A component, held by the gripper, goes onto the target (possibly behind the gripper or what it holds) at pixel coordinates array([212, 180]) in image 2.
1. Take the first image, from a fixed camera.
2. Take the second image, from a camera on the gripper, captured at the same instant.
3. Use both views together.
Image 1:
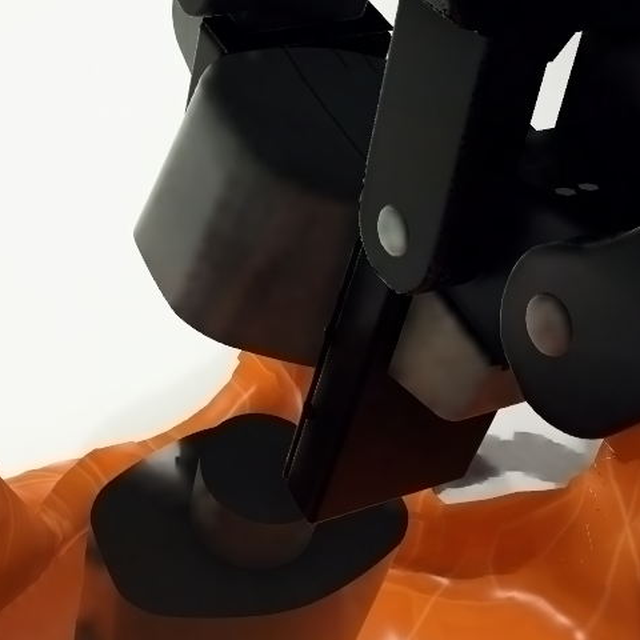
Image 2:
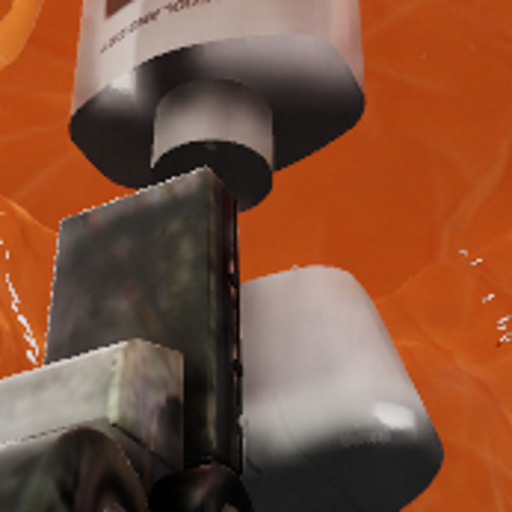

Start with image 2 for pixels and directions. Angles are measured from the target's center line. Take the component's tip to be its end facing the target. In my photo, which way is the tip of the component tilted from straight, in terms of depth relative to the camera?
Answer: Away from the camera

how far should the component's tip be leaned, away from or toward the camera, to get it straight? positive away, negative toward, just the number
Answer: -11°

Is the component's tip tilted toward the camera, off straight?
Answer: No.

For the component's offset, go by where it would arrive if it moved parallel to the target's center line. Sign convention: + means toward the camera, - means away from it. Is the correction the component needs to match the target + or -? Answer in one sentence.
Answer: The correction is -.

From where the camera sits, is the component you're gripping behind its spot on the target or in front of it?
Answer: In front

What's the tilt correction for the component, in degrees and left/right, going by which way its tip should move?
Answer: 14° right

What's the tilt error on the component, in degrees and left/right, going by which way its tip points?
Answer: 14° left
